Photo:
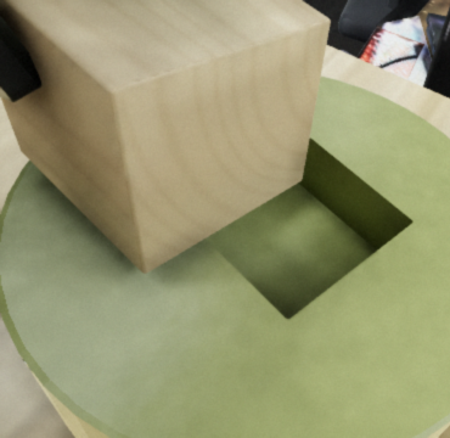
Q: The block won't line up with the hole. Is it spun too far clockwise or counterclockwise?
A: It's spun 2° too far counterclockwise.
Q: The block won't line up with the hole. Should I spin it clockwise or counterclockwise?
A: Spin it 2° clockwise.
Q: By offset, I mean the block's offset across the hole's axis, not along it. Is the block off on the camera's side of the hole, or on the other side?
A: the other side
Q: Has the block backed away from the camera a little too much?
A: Yes
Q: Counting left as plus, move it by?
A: -33.8 mm
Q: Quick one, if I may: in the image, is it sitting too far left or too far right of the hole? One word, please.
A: left
